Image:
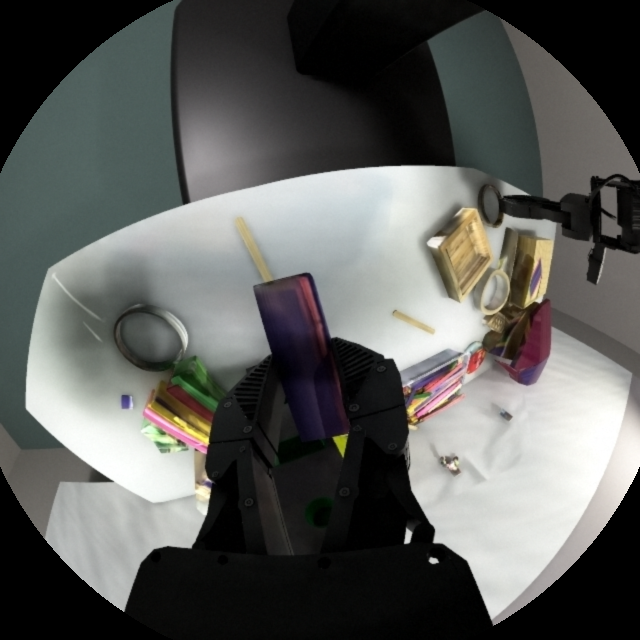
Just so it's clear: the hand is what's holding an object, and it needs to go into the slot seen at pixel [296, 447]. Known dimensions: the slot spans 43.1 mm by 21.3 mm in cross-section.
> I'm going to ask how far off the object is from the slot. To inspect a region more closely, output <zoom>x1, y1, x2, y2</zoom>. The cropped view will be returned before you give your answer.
<zoom>190, 240, 510, 560</zoom>
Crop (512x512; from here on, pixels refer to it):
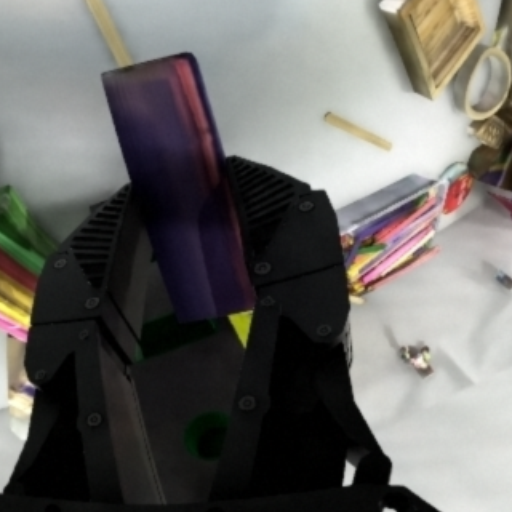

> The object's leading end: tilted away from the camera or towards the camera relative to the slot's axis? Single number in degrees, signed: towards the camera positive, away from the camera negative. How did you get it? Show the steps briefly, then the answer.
If it were straight, the object would be seen about 37° from end-on
It's seen about 50° from end-on
Its back end leans 50 - 37 = 13° away from the camera, so its leading end points towards the camera
So: 13

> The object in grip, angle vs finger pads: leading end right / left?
Left

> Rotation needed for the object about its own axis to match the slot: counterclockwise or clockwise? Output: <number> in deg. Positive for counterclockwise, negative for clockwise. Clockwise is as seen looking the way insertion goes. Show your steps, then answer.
Across its leading end, its midline runs from (181, 313) to (263, 297)
Matched to the slot, that would run from (182, 320) to (259, 290)
So it's rolled about 16° clockwise
So: 16
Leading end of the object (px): (221, 306)
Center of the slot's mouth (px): (171, 331)
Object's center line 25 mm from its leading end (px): (209, 267)
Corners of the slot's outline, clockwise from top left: (128, 329), (203, 302), (216, 331), (136, 361)
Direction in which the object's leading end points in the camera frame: [0.24, 0.94, 0.24]
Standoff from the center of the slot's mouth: 9.4 mm
